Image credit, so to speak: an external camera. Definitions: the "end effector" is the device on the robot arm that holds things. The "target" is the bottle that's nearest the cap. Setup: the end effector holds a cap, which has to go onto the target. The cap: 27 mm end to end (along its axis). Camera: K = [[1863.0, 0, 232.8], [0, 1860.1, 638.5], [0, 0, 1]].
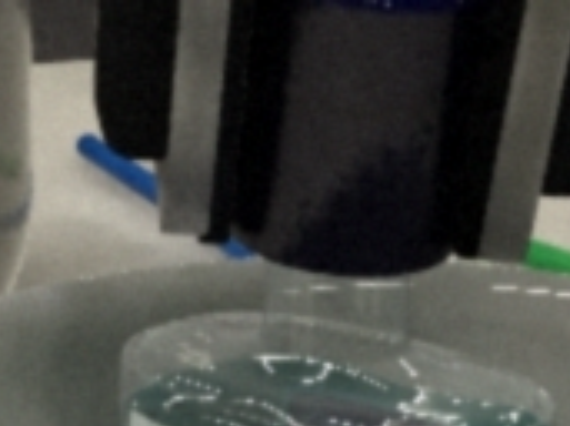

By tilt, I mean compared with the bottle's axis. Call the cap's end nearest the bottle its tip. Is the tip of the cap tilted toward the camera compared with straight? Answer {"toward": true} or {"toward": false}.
{"toward": false}
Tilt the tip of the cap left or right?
Right
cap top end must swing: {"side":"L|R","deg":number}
{"side":"L","deg":4}
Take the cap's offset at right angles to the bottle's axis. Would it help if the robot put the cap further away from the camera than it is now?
Yes
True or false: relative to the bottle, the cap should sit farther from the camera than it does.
True
